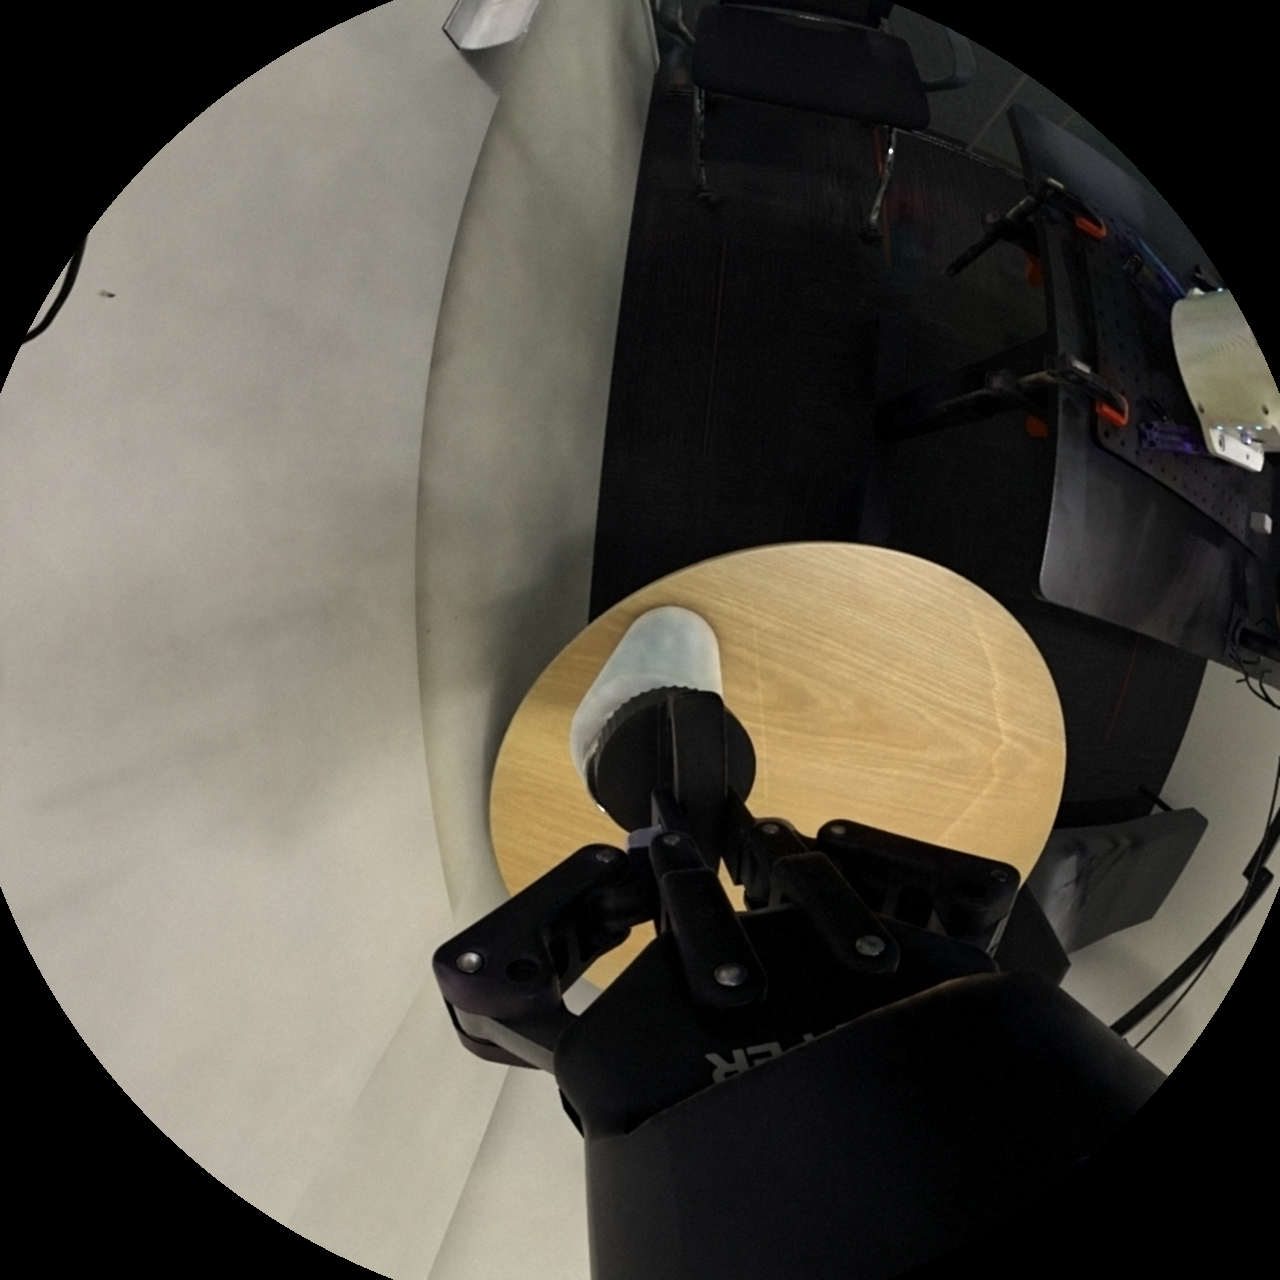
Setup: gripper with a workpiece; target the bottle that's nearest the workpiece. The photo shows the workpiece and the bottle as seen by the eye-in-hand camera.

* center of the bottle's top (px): [638, 782]
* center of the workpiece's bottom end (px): [670, 757]
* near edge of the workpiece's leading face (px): [684, 685]
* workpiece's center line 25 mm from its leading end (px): [680, 781]
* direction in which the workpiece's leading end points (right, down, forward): [-0.10, -0.17, 0.98]
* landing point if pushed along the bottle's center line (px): [672, 746]
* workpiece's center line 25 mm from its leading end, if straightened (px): [666, 786]
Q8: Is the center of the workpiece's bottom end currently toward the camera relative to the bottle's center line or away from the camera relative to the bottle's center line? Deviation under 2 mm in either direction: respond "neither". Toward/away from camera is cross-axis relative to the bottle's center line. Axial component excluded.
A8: toward
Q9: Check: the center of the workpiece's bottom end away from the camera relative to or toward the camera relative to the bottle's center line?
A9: toward
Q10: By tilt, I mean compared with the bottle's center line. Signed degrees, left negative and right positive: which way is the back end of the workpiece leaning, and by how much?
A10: +12°
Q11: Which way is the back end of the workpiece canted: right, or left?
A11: It's canted right.
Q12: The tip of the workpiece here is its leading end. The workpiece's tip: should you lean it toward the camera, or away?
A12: toward
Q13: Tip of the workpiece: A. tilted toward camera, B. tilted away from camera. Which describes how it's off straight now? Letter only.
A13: B
